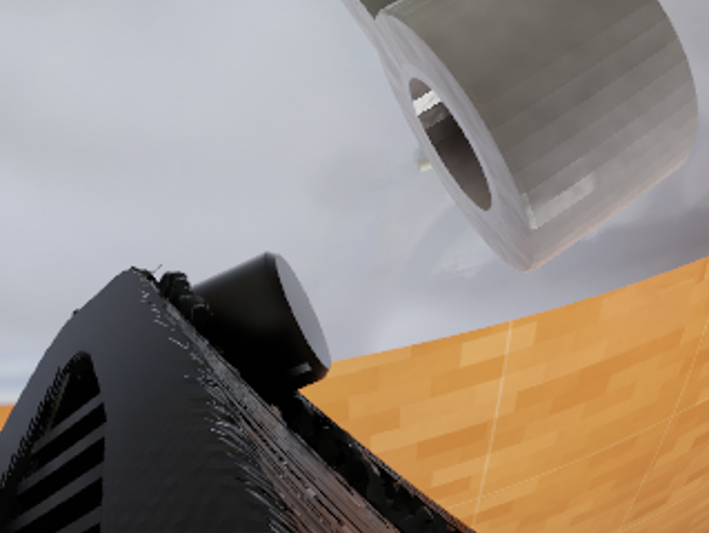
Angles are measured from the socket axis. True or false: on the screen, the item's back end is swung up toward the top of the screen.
True

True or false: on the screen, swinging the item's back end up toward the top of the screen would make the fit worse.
True

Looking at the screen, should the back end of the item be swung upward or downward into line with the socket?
downward

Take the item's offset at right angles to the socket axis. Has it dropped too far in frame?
Yes

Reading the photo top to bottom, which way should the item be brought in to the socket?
Toward the top

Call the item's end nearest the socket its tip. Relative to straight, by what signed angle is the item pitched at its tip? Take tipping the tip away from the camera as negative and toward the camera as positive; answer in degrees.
+3°

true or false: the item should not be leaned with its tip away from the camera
false

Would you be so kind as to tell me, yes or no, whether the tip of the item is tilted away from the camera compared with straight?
No
